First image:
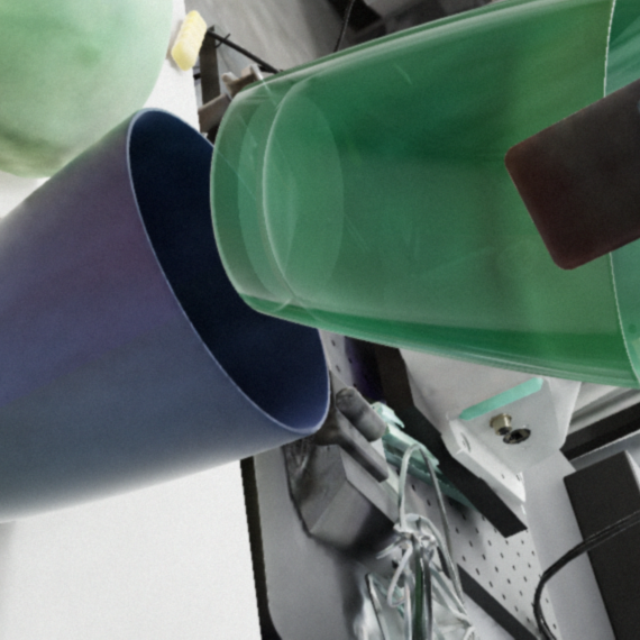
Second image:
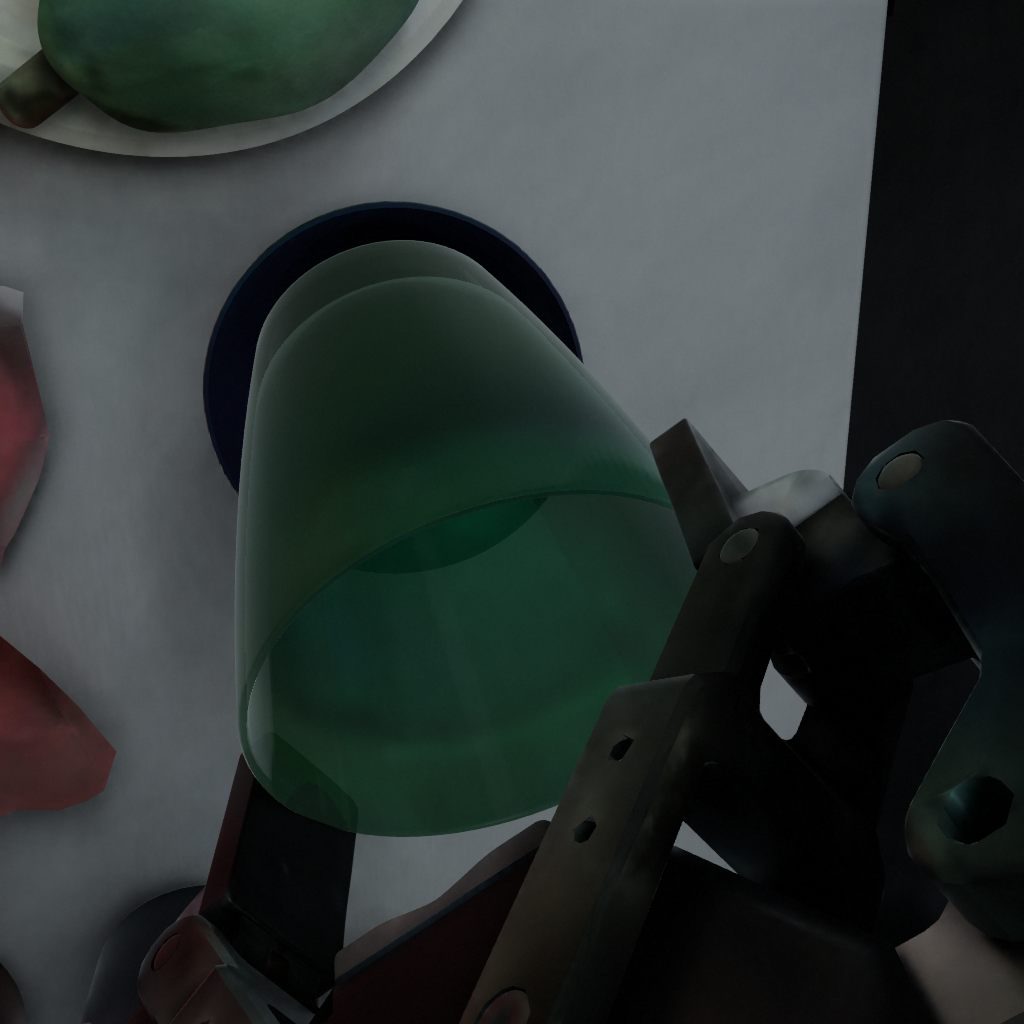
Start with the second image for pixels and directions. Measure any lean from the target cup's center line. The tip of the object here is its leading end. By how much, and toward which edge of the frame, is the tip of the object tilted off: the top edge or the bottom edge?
24° toward the top edge
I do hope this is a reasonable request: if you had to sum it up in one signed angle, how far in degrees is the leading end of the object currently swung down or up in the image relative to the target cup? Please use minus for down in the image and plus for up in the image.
+24°
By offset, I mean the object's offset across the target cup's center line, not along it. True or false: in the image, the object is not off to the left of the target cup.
False
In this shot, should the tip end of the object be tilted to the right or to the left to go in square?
It should be tilted to the right.
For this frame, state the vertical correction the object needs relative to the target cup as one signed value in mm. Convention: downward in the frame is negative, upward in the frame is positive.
-11.9 mm
